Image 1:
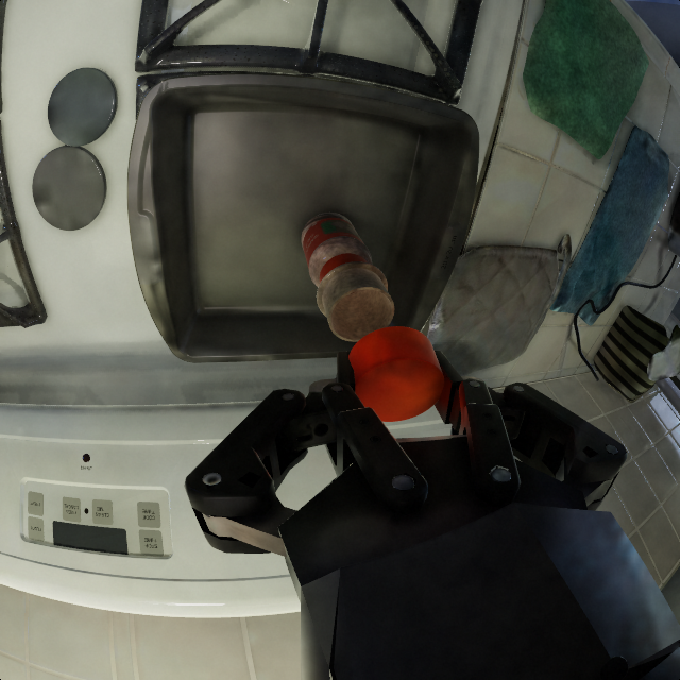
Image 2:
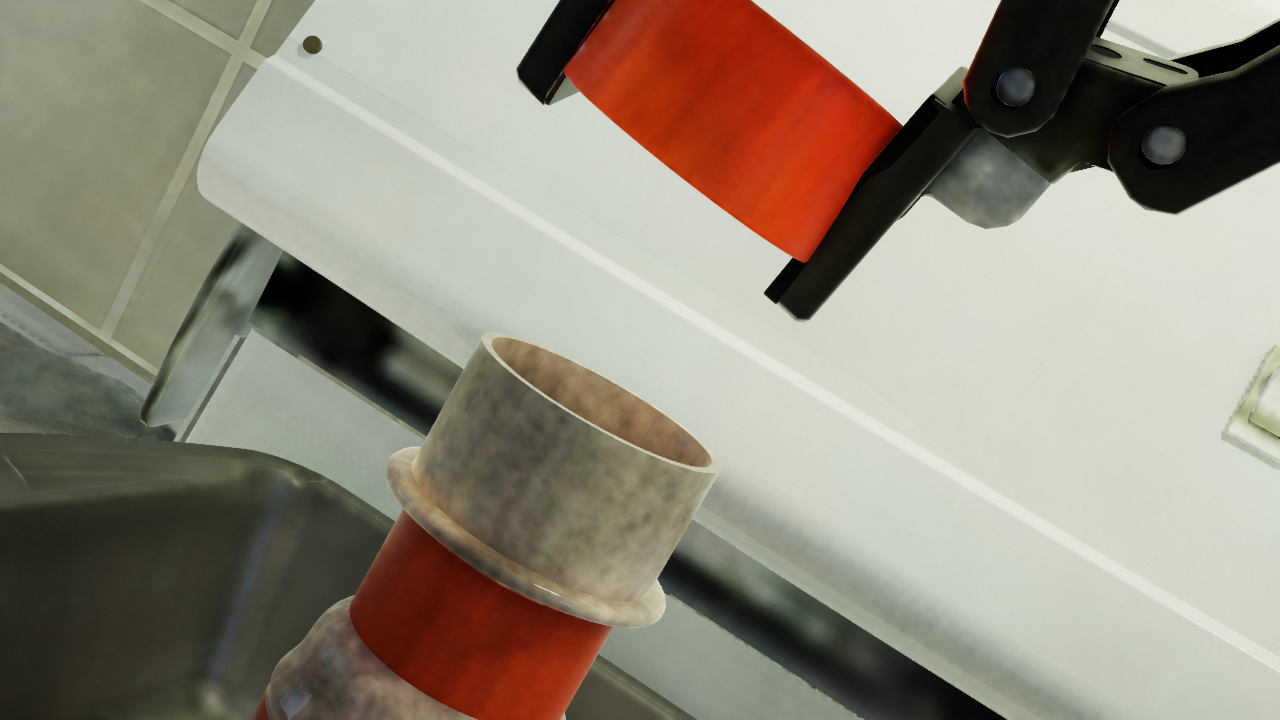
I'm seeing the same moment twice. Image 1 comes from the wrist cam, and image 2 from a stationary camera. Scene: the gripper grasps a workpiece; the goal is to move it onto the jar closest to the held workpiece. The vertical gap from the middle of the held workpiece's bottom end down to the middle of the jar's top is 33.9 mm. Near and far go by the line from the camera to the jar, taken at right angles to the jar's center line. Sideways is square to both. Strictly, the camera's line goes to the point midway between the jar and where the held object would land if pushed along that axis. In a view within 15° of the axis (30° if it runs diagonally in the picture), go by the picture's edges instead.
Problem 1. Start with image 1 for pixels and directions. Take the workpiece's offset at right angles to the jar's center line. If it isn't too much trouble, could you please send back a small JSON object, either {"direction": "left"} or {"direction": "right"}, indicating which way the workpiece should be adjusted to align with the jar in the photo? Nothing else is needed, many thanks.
{"direction": "left"}
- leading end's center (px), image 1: (391, 360)
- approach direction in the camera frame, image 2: [-0.48, 0.86, 0.16]
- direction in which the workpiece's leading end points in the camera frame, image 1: [-0.05, -0.65, 0.76]
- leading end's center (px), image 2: (687, 167)

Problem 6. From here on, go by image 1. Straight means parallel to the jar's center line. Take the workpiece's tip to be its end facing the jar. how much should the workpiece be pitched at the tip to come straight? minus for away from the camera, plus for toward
+5°

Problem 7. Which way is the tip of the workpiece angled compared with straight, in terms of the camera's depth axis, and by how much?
Away from the camera, 5°
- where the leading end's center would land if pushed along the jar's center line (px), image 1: (371, 319)
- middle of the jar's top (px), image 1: (362, 316)
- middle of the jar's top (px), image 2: (603, 399)
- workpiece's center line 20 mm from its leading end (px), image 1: (398, 390)
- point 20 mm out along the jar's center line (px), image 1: (372, 339)

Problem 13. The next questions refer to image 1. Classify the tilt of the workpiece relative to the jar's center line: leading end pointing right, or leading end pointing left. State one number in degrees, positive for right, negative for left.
+8

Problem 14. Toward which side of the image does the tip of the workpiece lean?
Right
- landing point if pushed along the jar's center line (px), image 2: (572, 377)

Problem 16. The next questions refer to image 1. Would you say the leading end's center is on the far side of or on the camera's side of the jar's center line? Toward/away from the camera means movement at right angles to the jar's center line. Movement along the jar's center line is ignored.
far side

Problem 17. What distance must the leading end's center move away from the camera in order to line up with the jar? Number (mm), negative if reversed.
-5
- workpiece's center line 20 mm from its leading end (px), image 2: (776, 52)
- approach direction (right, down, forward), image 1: [-0.21, -0.65, 0.73]

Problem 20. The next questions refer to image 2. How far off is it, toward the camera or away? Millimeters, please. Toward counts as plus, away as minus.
-4 mm

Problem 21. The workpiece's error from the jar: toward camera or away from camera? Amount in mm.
Away from camera, 4 mm.
